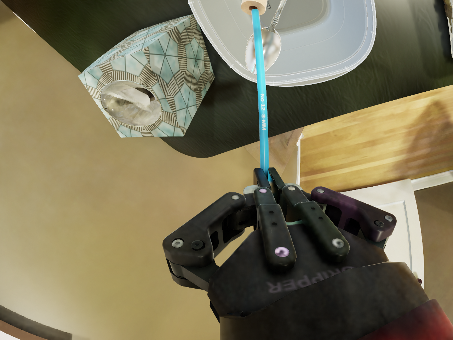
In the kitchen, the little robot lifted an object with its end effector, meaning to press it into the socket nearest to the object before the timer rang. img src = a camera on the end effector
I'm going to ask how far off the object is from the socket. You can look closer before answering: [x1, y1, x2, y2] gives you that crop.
[190, 0, 290, 100]
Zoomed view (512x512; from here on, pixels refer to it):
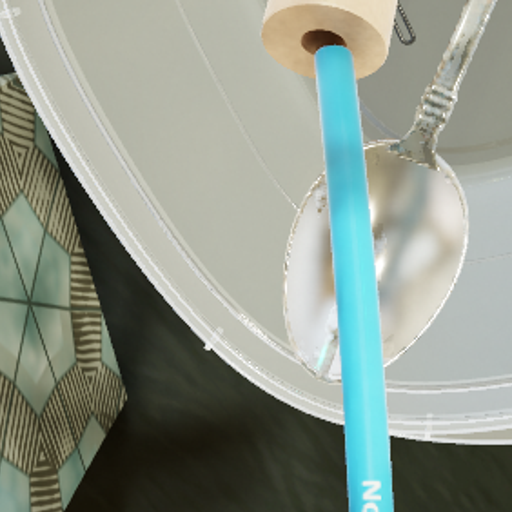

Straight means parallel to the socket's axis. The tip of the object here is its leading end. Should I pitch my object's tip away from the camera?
Yes.

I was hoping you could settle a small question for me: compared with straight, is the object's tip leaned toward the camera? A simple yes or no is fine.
Yes

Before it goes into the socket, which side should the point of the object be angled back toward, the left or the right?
It should be angled back toward the right.

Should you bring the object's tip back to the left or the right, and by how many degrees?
The right, 13.4°

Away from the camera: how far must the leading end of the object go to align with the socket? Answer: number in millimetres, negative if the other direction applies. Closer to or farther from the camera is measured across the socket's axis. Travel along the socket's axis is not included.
-1.3

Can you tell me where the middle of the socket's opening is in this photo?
(323, 44)

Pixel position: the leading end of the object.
(333, 53)

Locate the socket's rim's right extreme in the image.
(346, 48)

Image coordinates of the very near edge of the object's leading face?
(335, 42)

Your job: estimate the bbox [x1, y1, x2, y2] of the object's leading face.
[313, 42, 352, 64]

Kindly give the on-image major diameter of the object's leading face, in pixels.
39 px

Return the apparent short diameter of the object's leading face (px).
22 px

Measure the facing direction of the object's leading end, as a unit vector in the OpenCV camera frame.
[-0.03, -0.99, -0.12]

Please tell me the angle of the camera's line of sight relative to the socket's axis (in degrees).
49.0 deg

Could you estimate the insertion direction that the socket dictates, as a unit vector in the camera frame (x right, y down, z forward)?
[0.20, -0.98, -0.09]

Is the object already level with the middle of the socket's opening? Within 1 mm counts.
Yes

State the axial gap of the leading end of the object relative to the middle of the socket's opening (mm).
0.9 mm

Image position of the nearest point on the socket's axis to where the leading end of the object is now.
(322, 47)

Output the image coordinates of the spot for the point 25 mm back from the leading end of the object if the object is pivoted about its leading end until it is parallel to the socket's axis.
(311, 151)

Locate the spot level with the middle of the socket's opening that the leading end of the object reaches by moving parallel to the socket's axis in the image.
(333, 50)
